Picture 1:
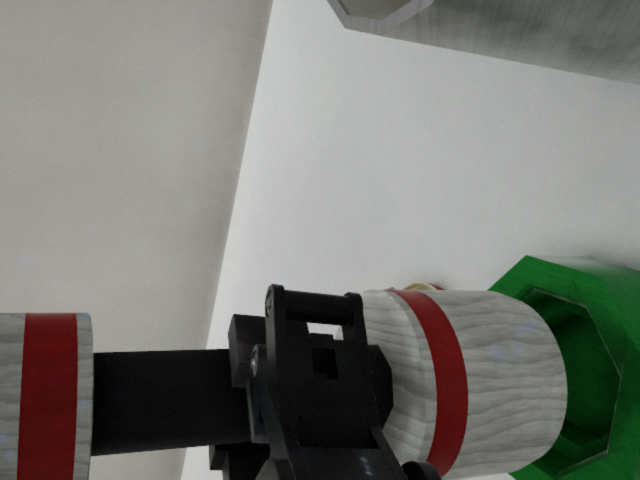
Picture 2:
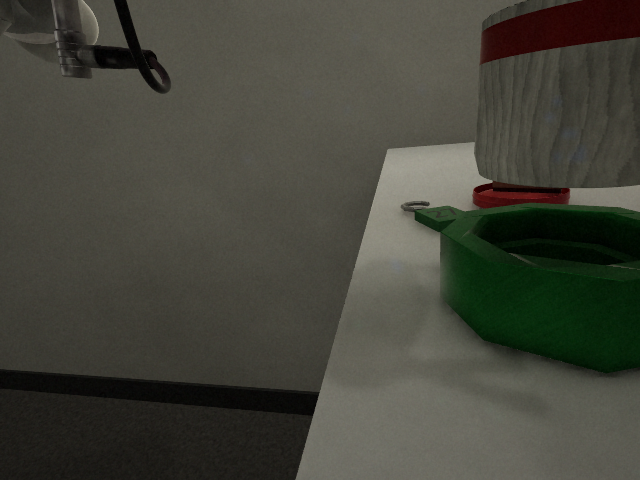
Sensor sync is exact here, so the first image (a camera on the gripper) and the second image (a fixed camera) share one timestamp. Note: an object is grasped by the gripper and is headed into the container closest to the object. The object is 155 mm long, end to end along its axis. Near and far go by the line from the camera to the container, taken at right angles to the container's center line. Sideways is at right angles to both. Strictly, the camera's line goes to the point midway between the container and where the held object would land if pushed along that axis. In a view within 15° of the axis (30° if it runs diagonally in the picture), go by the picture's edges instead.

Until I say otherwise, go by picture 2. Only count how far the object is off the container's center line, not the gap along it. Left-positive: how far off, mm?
2.6 mm
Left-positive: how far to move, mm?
-2.6 mm
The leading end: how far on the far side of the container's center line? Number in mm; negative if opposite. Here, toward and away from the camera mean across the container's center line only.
-8.1
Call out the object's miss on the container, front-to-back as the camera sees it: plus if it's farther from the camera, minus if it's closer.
-8.1 mm
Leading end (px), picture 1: (506, 378)
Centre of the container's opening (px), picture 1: (541, 378)
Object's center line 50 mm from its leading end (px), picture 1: (358, 386)
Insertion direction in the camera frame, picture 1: [0.91, 0.03, 0.42]
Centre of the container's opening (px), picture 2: (563, 230)
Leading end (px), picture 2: (561, 172)
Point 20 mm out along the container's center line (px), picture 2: (571, 173)
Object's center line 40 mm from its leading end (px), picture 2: (581, 30)
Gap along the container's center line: 21.5 mm
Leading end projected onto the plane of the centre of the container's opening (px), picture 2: (554, 236)
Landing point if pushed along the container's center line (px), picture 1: (559, 373)
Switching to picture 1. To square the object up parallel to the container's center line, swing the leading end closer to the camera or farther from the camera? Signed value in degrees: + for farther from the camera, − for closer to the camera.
1
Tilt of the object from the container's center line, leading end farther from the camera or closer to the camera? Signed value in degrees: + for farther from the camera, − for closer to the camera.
-1
